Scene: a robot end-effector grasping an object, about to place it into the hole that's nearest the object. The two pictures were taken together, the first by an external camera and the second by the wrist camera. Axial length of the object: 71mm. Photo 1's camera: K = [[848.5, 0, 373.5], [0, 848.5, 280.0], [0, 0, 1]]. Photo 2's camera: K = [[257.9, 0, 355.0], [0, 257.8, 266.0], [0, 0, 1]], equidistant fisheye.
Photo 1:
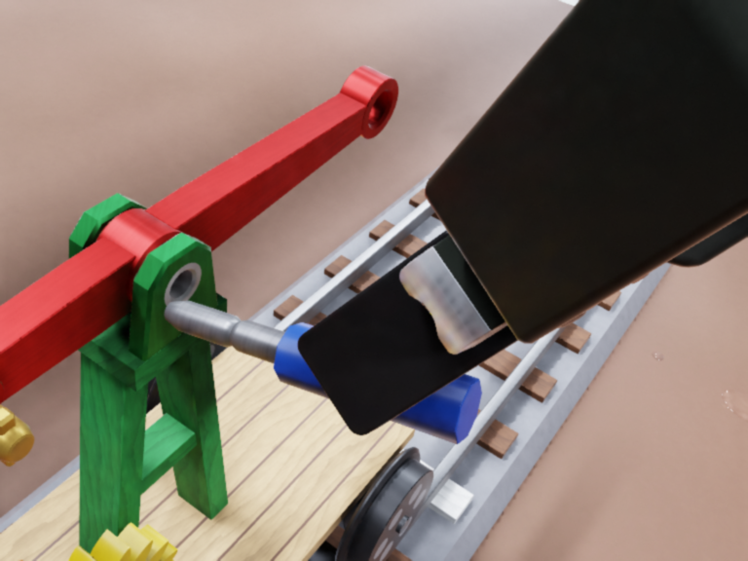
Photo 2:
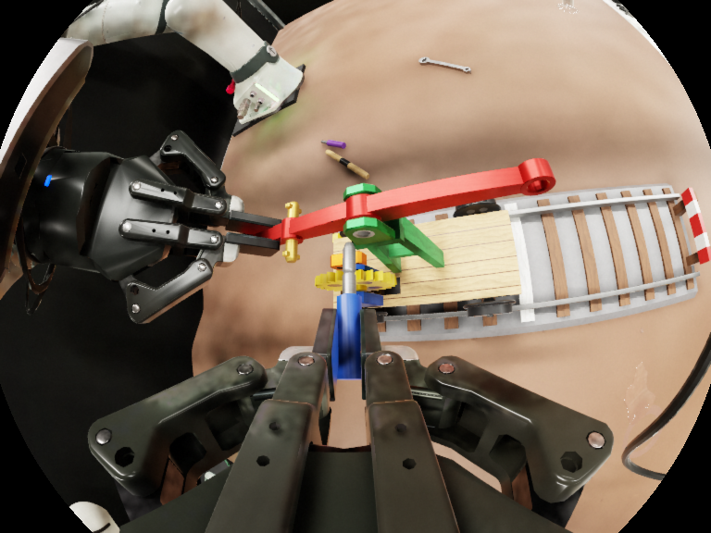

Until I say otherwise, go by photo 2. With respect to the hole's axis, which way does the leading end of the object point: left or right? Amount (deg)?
0°

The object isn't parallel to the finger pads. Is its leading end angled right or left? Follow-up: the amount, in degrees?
0°

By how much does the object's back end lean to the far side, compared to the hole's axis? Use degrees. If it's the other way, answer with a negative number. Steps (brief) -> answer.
If it were straight, the object would be seen about 72° from end-on
It's seen about 57° from end-on
Its back end leans 72 - 57 = 15° to the near side, so its leading end points to the far side
Answer: -15

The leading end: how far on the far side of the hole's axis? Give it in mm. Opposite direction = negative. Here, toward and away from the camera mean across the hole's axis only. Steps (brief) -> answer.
Photo 2: leading end at (349, 243), hole at (363, 234)
Photo 1: leading end at (170, 311), hole at (182, 285)
Let g be the gap along the axis, d the offset away from photo 2's camera, and s the offset to the right in photo 2
s ≈ -8.1 mm
In photo 2 it looks 5.2 mm out along the axis: 0.94 g + 0.35 d + 0.01 s = 5.2
In photo 1 it looks 6.2 mm across the axis (down is positive): 0.89 d - 0.46 s = 6.2
Solving: g = 4.6 mm, d = 2.8 mm
Answer: 2.8
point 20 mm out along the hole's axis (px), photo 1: (249, 328)
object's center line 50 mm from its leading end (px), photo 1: (369, 378)
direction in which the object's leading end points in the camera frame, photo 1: [-0.88, -0.25, 0.40]
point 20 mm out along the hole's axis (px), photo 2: (364, 269)
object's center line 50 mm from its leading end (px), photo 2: (349, 334)
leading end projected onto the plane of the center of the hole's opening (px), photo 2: (349, 236)
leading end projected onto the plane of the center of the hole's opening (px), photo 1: (155, 301)
